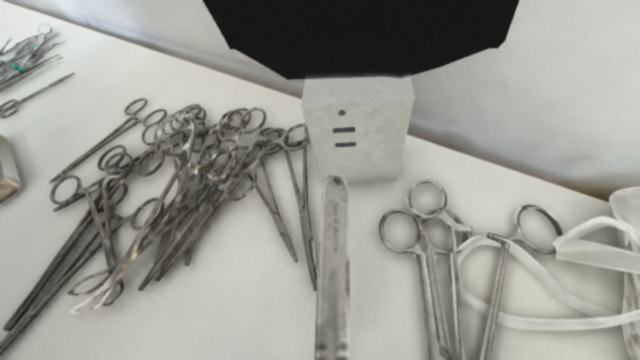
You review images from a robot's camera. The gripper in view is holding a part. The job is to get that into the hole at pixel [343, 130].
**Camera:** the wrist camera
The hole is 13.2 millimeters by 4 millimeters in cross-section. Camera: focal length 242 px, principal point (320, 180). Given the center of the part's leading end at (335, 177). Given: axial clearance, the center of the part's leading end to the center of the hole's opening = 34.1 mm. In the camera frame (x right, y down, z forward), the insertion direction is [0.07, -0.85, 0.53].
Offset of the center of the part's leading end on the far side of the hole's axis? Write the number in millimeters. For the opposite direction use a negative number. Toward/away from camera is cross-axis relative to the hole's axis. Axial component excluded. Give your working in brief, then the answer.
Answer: Leading end at (335, 177), hole at (343, 130)
Gap along the axis ≈ 34.1 mm
Pushed straight in, it lands at (337, 126)
Its miss has a component of 3.2 px nearer to the camera
Scale that way ≈ 1.25 px/mm
Offset = 3.2 / 1.25 = 2.6 mm
So: -2.6

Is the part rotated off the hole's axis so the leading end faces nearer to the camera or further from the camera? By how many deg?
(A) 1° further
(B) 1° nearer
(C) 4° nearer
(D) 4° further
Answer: D

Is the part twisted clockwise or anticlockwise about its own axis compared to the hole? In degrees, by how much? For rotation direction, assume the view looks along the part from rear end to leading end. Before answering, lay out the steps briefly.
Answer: Across its leading end, its midline runs from (326, 176) to (344, 178)
Matched to the hole, that would run from (326, 177) to (344, 176)
So it's rolled about 18° clockwise
So: clockwise, 18°

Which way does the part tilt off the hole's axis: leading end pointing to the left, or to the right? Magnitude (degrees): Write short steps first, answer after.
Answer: Leading end at (335, 177)
50 mm back along its center line: (333, 285)
If it were straight, that would be at (331, 287)
The difference has a component of 2.0 px to the right
At about 2.67 px/mm, that's 2.0 / 2.67 = 0.7 mm
Its rear end leans asin(0.7 / 50) = 1° that way, so its leading end points to the left
So: left, 1°
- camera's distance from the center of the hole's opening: 14.2 cm
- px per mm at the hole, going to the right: 1.7
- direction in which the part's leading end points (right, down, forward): [0.05, -0.80, 0.60]
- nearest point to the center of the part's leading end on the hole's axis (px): (342, 180)
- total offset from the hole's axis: 4.5 mm
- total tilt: 5°
